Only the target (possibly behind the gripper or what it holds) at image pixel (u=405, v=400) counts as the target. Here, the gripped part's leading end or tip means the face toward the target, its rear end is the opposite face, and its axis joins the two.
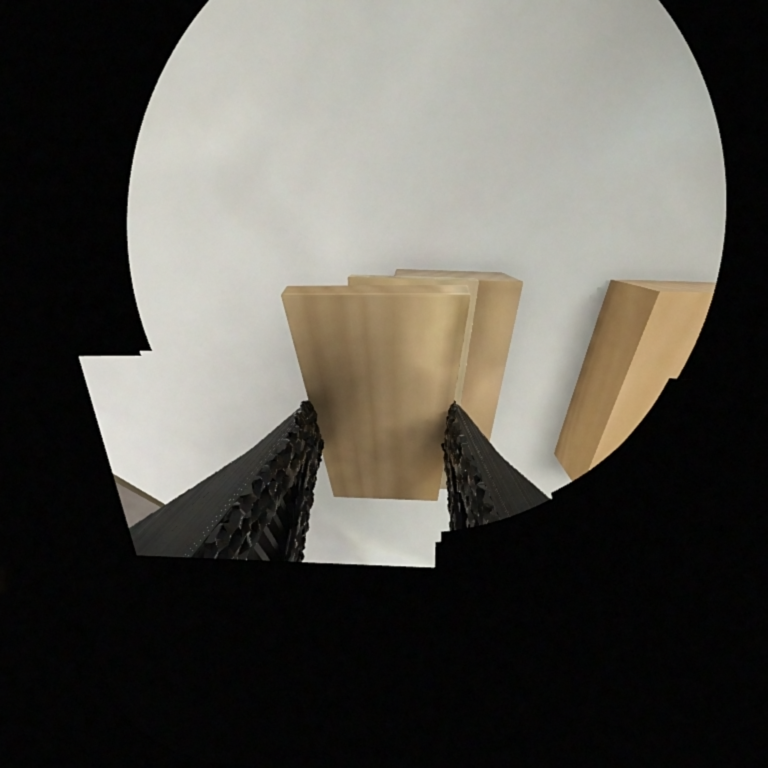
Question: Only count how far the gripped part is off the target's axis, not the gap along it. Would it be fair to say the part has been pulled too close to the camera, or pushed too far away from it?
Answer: pulled
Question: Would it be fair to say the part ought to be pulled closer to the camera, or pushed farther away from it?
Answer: pushed
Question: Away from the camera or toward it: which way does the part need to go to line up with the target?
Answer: away
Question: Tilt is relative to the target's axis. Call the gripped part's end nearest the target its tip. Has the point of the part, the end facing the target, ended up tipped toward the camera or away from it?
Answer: Toward the camera
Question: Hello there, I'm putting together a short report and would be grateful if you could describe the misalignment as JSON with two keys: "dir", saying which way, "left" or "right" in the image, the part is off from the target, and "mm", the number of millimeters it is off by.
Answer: {"dir": "left", "mm": 8.9}
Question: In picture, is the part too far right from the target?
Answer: No
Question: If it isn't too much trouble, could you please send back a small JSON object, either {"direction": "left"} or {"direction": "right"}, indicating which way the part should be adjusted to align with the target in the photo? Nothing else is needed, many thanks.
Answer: {"direction": "right"}
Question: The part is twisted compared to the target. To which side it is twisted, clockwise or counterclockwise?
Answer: Counterclockwise
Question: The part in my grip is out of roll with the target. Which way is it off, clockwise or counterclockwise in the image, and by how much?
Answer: Counterclockwise, by 2°.
